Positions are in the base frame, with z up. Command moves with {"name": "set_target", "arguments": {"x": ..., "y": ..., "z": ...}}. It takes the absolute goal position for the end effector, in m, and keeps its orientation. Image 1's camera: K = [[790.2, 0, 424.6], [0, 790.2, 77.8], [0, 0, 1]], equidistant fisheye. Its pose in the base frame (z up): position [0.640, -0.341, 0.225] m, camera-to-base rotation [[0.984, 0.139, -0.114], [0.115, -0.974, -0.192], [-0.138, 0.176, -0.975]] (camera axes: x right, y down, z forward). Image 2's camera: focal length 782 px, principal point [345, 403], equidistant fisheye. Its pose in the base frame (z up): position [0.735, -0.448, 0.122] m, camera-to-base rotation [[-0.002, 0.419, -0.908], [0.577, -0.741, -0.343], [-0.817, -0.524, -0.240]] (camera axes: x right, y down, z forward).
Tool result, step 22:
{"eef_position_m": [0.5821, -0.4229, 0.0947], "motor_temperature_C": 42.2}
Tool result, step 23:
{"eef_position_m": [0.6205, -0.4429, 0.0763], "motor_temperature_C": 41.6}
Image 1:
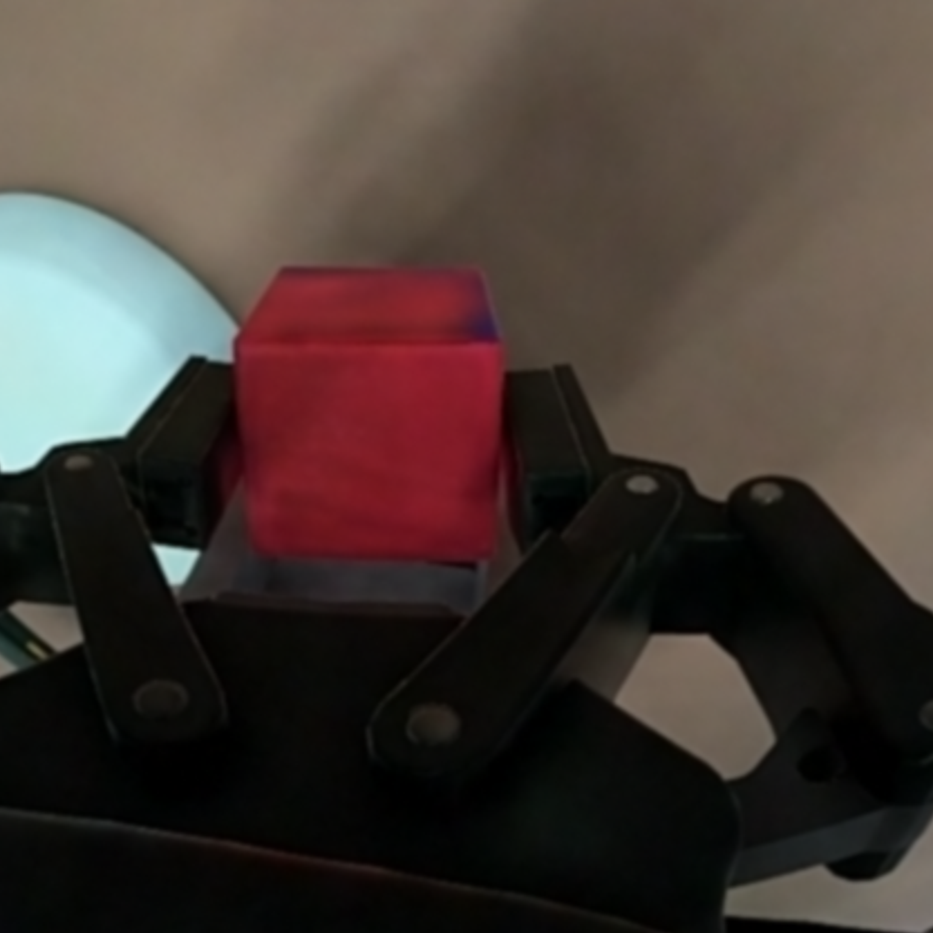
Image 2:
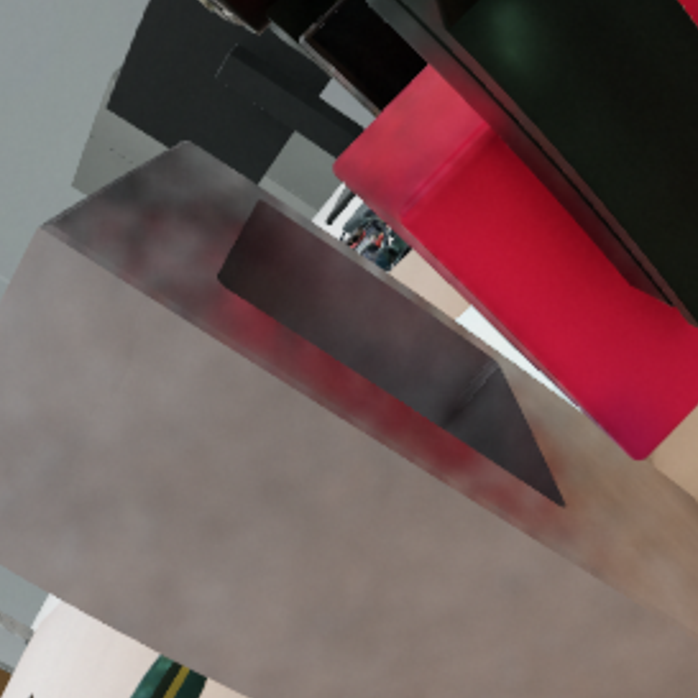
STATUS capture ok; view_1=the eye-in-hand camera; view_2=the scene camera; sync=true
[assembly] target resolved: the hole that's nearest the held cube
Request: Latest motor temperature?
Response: 41.6 C
